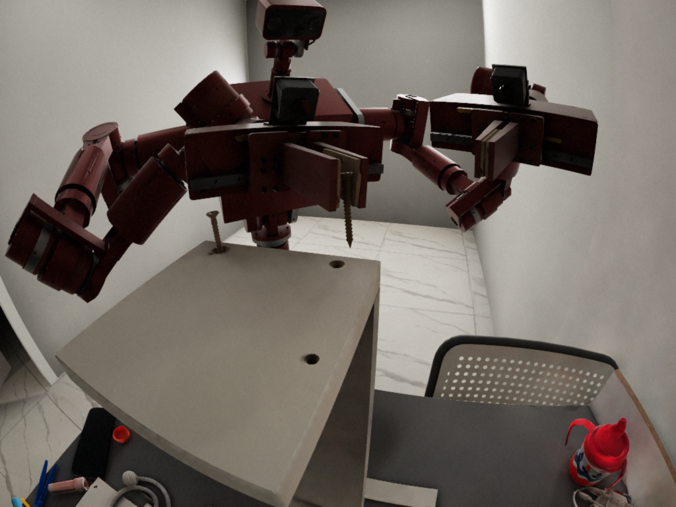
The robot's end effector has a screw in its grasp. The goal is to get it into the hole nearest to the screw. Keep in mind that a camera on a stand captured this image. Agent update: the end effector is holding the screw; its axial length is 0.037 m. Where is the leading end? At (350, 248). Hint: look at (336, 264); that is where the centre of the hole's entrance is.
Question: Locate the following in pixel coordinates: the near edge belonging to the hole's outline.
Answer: (336, 267)
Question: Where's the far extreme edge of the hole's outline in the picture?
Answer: (336, 260)
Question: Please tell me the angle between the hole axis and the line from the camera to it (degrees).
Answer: 61 deg
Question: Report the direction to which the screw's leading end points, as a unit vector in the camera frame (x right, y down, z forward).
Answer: [0.08, 0.93, 0.35]
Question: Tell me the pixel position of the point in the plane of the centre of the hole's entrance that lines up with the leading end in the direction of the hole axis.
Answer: (350, 258)
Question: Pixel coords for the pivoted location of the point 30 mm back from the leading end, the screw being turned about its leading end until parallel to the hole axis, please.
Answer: (348, 188)
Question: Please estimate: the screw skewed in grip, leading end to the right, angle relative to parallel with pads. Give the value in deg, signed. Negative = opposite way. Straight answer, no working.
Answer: +4
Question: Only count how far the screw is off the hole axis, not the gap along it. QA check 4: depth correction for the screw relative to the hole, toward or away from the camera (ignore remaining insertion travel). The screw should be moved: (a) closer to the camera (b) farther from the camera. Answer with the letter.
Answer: a
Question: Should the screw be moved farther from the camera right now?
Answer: No
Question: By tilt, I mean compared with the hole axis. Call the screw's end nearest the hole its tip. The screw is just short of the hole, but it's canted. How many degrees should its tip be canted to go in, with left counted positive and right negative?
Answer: +3°
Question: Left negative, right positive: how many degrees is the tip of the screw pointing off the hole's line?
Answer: 3°
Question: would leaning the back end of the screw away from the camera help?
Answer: no
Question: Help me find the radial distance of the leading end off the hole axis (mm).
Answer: 8.7 mm
